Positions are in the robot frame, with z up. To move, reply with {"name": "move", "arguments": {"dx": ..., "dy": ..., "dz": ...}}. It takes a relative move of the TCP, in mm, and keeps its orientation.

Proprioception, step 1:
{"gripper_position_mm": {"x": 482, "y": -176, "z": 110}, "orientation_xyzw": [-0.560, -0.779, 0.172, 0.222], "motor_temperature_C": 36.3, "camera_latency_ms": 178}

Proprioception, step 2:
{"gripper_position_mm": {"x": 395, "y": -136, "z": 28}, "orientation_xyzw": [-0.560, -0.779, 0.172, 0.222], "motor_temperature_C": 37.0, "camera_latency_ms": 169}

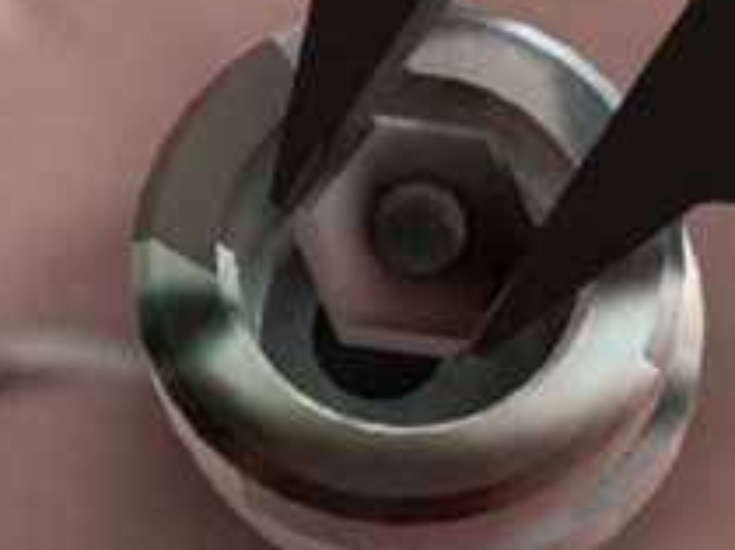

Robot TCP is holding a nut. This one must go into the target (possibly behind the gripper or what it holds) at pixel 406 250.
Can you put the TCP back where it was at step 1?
{"name": "move", "arguments": {"dx": 87, "dy": -40, "dz": 82}}

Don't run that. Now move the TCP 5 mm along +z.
{"name": "move", "arguments": {"dx": 0, "dy": 0, "dz": 5}}
